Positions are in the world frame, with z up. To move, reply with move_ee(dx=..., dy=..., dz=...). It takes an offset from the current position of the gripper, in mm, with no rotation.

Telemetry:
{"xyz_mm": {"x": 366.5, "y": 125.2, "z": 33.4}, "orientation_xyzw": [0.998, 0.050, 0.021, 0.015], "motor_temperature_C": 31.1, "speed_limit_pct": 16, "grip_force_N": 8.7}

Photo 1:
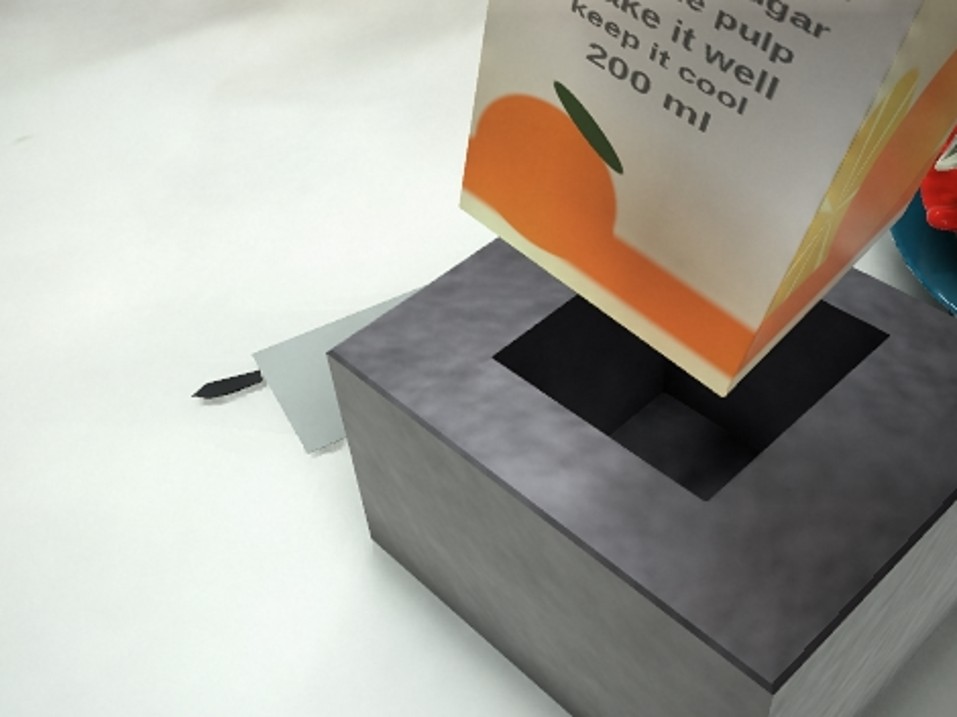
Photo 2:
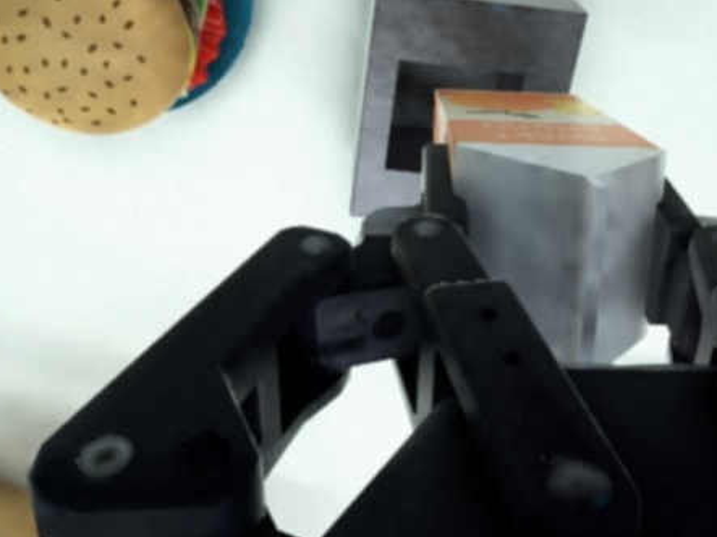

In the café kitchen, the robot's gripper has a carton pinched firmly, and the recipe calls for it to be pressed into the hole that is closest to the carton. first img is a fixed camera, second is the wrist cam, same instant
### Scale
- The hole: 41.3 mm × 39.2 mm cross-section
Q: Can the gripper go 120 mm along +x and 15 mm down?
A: move_ee(dx=120.0, dy=0.0, dz=-15.0)
